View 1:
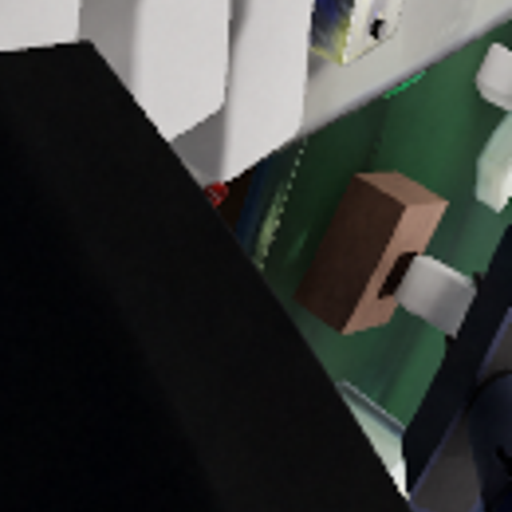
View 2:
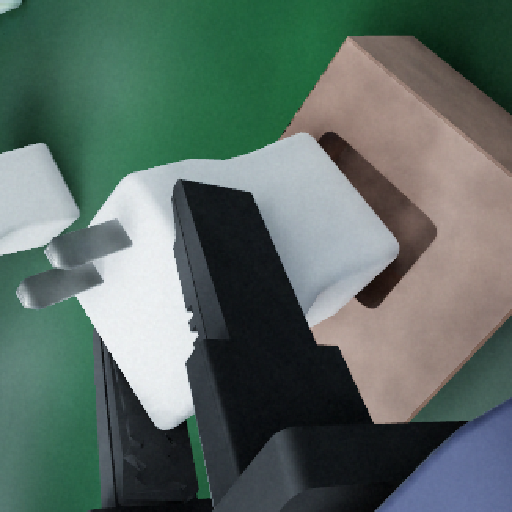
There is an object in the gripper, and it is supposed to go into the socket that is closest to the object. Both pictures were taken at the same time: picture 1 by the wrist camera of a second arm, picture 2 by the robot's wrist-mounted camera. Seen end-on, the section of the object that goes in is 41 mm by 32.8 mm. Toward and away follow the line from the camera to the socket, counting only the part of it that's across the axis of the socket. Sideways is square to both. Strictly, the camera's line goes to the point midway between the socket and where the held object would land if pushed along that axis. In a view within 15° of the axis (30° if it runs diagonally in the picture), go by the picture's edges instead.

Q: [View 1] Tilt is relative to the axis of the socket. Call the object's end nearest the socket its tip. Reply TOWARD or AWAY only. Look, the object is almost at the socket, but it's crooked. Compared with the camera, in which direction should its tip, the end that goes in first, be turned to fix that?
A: AWAY
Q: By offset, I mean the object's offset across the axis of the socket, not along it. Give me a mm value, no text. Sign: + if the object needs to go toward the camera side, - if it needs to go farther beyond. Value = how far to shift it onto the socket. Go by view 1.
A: 3.6
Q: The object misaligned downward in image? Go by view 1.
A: No
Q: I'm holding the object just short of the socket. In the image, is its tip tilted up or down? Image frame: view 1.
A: Down
